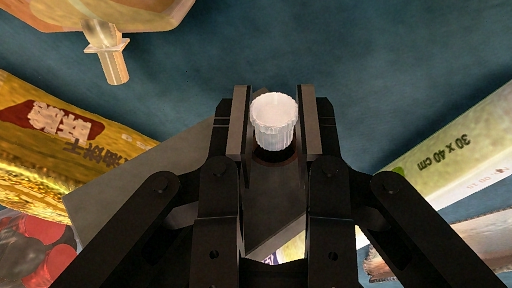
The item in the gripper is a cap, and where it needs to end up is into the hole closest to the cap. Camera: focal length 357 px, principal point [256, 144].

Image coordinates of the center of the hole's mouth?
[273, 144]
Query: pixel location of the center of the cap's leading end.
[274, 137]
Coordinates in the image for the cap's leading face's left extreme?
[255, 137]
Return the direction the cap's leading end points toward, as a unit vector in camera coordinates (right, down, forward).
[0.05, 0.61, 0.79]
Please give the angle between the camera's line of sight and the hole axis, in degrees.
37.3°
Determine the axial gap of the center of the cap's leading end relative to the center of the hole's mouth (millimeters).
11.3 mm
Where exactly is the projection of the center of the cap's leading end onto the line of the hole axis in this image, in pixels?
[273, 128]
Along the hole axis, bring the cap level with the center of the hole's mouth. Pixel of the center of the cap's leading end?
[274, 152]
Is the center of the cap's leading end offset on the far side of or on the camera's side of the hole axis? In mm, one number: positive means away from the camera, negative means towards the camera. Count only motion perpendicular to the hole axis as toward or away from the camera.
-4.9
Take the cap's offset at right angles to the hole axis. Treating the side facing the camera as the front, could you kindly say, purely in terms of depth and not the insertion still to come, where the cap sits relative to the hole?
In front of it
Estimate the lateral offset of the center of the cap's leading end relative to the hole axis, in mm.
4.9 mm
